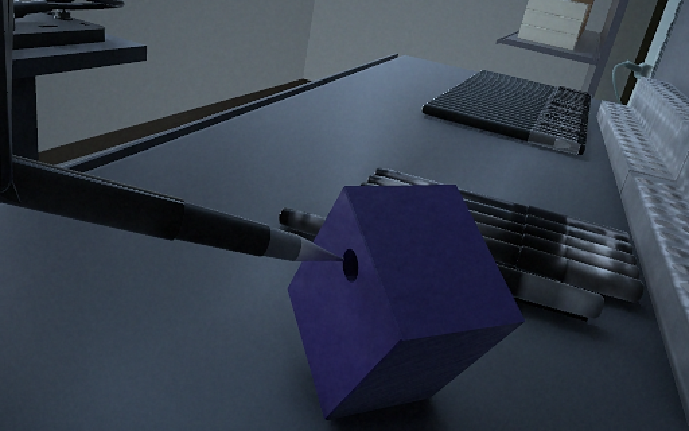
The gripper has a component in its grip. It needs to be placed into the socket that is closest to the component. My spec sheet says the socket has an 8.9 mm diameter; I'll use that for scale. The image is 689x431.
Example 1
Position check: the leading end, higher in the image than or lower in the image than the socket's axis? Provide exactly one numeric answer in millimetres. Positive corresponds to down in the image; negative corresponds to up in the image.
-1.6

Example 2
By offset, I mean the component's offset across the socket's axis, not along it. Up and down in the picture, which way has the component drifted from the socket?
Up

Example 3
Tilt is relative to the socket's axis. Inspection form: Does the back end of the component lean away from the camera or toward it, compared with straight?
The back end leans 5° toward the camera.

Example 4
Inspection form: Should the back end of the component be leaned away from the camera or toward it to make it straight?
The back end should be leaned 5° away from the camera.

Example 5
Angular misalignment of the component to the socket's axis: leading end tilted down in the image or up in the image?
Down

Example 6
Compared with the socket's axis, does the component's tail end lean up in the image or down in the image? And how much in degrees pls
Up, 15°

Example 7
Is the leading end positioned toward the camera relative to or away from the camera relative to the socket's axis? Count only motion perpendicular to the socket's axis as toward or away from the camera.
Away

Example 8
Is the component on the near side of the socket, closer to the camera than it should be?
No
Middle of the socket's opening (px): [350, 265]
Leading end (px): [343, 260]
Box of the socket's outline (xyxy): [342, 248, 358, 282]
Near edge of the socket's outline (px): [358, 265]
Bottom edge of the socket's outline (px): [351, 282]
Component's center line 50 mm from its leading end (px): [159, 215]
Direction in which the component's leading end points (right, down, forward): [0.83, 0.24, 0.50]

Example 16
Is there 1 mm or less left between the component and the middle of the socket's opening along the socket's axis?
Yes
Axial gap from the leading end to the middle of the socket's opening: 0.3 mm
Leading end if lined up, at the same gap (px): [349, 265]
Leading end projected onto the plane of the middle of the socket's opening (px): [345, 260]
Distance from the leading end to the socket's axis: 3.3 mm
